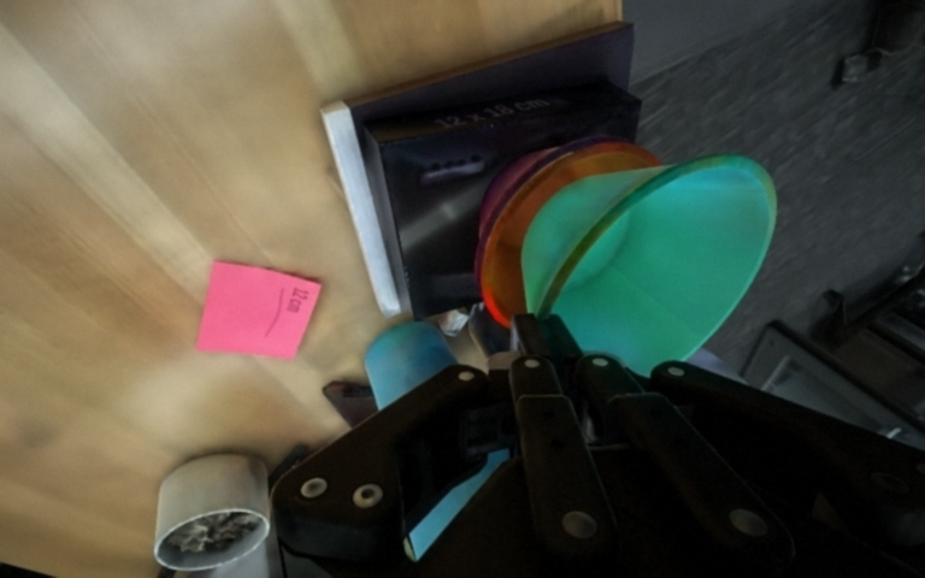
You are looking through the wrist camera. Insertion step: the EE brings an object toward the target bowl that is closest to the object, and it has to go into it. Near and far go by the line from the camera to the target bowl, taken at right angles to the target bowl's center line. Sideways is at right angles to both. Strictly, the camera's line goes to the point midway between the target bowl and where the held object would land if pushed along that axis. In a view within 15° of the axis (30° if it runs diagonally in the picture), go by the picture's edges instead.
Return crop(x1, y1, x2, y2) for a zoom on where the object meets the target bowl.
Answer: crop(310, 0, 840, 530)
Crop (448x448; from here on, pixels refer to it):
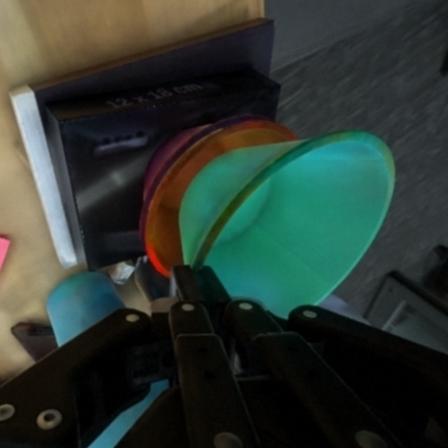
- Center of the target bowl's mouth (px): (229, 212)
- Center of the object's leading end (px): (224, 199)
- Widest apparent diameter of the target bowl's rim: 178 px
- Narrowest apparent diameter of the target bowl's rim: 113 px
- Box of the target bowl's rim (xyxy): [152, 128, 300, 278]
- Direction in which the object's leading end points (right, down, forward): [-0.42, -0.55, 0.72]
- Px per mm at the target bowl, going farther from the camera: 1.0
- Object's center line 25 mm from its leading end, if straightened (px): (250, 222)
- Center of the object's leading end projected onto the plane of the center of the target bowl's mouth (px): (212, 189)
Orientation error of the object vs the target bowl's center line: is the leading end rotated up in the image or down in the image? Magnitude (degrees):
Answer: 3 degrees down
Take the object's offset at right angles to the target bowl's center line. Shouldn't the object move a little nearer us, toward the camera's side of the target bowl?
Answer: No
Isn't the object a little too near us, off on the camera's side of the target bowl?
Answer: Yes
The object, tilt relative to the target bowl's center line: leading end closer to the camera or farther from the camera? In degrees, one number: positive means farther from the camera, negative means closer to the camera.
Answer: -1
